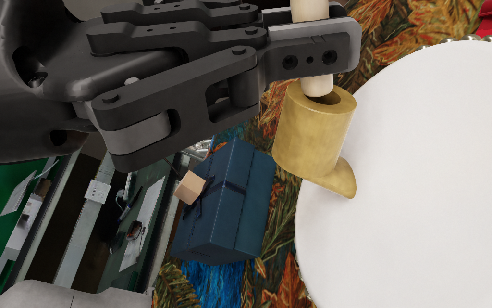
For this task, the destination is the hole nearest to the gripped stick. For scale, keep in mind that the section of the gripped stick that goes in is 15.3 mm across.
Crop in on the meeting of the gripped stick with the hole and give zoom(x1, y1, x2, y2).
zoom(260, 10, 400, 150)
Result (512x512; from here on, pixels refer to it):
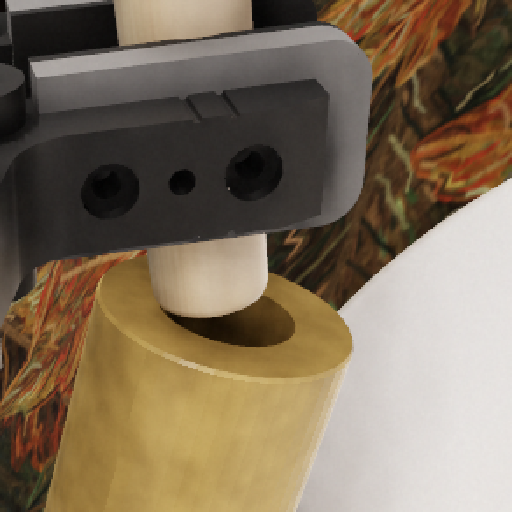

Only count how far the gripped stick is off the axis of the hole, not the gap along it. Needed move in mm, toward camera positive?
-3 mm

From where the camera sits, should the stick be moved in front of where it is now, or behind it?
behind
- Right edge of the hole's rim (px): [295, 329]
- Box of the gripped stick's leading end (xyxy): [153, 263, 268, 322]
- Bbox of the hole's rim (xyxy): [156, 278, 294, 346]
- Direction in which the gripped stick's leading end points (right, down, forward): [0.19, 0.77, 0.60]
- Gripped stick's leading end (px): [210, 292]
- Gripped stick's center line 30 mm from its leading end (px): [189, 73]
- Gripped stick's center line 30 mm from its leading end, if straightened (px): [275, 67]

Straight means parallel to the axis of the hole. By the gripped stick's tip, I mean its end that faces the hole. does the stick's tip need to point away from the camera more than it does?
no
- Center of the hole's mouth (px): [225, 311]
